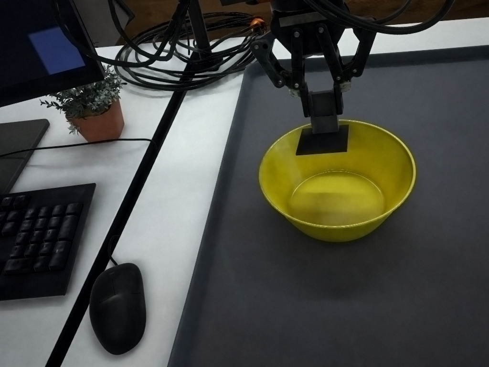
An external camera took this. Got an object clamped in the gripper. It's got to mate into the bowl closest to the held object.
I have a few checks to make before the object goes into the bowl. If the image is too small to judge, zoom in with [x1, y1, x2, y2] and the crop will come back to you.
[180, 40, 450, 310]
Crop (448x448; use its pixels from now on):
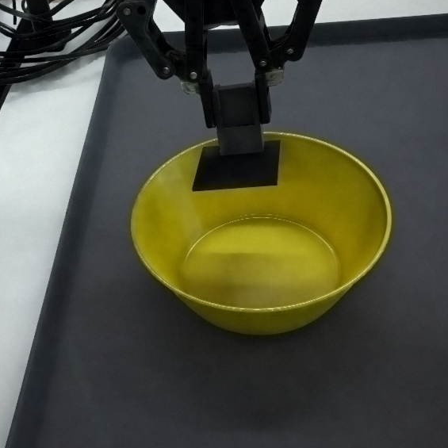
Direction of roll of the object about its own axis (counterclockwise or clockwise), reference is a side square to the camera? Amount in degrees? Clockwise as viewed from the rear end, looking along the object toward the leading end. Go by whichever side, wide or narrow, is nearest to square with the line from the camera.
clockwise, 8°
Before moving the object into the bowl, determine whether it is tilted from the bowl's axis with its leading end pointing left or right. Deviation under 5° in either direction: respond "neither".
neither
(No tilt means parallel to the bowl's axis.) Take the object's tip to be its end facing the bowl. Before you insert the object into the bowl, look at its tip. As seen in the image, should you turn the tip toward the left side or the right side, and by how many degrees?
The left side, 4 degrees
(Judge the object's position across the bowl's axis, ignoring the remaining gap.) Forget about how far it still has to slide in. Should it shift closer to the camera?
Yes
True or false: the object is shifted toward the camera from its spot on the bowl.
False
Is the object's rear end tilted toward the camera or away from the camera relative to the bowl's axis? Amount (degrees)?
away, 17°
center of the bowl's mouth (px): (256, 210)
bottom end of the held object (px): (238, 169)
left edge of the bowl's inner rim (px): (134, 217)
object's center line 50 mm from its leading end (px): (229, 104)
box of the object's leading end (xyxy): [192, 149, 281, 191]
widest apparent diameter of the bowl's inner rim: 252 px
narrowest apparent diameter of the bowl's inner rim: 174 px
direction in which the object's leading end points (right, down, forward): [0.20, 0.86, 0.46]
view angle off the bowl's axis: 46°
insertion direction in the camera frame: [0.18, 0.69, 0.70]
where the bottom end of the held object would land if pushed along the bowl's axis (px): (239, 182)
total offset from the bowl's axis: 32.7 mm
